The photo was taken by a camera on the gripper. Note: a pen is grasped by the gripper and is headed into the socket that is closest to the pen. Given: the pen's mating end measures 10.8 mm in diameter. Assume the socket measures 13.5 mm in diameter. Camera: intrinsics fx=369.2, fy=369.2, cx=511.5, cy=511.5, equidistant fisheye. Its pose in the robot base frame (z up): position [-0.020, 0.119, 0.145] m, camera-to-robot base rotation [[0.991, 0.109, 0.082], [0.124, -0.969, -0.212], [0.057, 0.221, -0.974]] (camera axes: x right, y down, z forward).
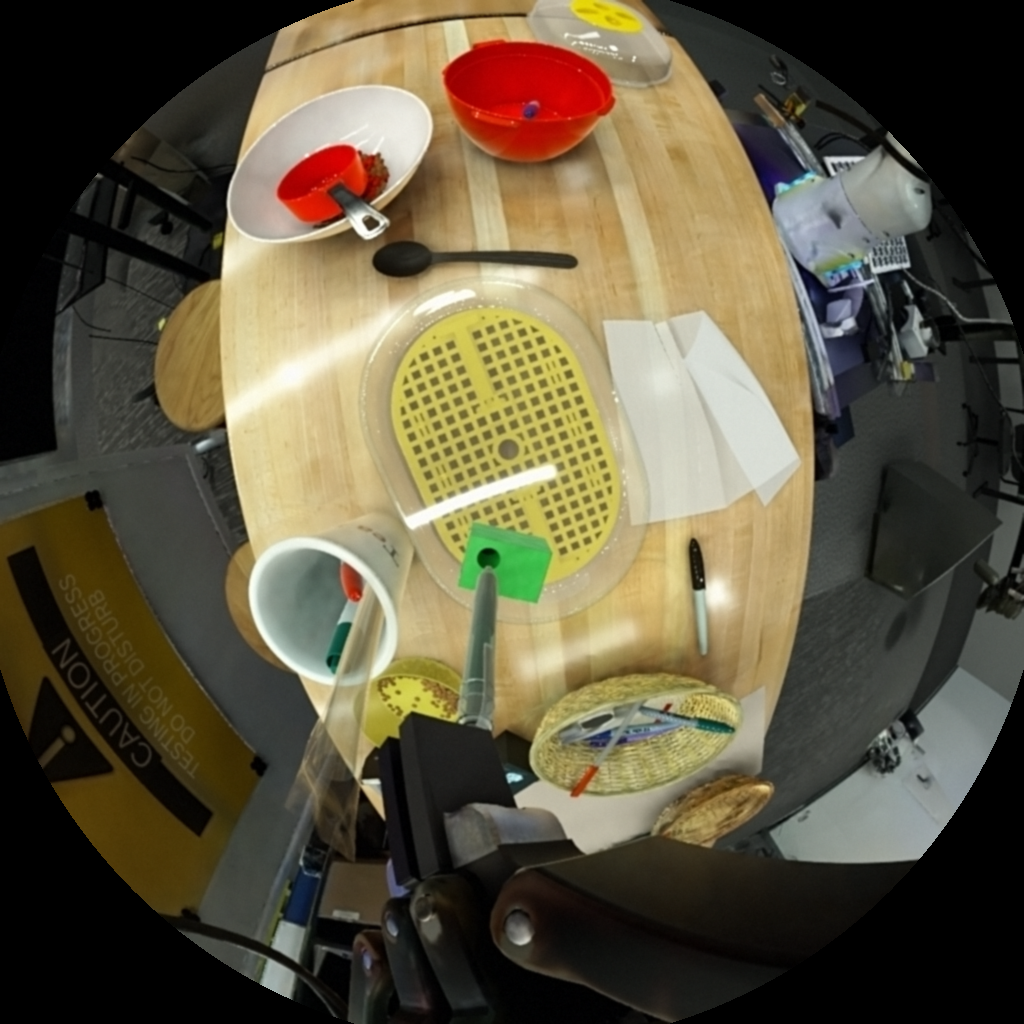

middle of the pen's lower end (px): [488, 567]
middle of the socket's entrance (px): [488, 558]
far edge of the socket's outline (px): [488, 570]
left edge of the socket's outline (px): [476, 558]
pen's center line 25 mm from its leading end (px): [487, 586]
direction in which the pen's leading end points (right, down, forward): [-0.03, -0.22, 0.97]
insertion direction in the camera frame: [-0.06, -0.22, 0.97]
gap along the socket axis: 2 mm
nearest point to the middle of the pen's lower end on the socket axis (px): [488, 560]
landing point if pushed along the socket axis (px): [488, 566]

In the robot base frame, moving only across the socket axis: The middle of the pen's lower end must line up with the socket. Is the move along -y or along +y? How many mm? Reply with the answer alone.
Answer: 5 mm +y

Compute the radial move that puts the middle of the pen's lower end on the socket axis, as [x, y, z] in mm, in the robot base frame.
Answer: [-0.6, 4.5, 0.0]

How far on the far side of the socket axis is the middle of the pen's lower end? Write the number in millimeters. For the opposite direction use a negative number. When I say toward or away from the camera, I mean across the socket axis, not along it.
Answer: 5

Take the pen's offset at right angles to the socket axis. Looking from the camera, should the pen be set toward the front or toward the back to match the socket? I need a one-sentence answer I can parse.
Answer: It should be set toward the front.

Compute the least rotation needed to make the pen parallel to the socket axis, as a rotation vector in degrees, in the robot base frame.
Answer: [0, 2, 0]

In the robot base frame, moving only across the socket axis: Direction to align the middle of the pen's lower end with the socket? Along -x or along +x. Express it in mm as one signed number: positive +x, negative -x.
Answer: -1
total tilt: 2°
